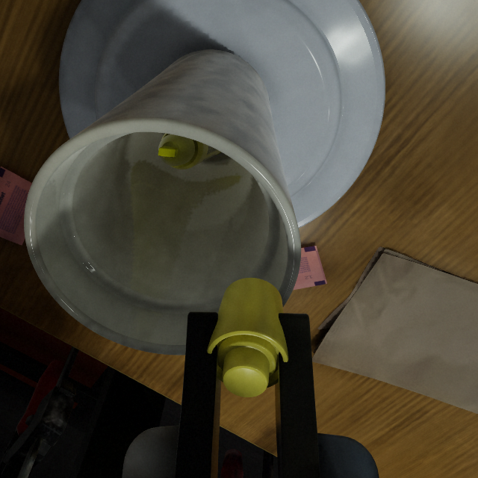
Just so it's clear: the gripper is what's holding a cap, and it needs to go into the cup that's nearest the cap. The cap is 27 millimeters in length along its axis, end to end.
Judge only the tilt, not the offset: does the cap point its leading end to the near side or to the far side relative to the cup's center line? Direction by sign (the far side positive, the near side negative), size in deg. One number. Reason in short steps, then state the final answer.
If it were straight, the cap would be seen about 40° from end-on
It's seen about 39° from end-on
Its tail end leans 40 - 39 = 1° to the near side, so its leading end points to the far side
So: 1

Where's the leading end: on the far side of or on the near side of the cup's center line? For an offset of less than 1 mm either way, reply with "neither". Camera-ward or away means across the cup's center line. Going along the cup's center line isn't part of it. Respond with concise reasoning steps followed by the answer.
Leading end at (252, 300), cup at (157, 253)
Gap along the axis ≈ 27.9 mm
Pushed straight in, it lands at (257, 242)
Its miss has a component of 33.6 px to the near side
Scale that way ≈ 2.63 px/mm
Offset = 33.6 / 2.63 = 12.8 mm
So: Near side

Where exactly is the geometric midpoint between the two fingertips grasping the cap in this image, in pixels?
(248, 326)

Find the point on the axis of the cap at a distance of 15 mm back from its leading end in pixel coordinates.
(248, 341)

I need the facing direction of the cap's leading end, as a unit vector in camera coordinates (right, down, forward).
[0.16, -0.50, 0.85]

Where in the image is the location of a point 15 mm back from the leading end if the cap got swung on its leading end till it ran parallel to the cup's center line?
(249, 342)
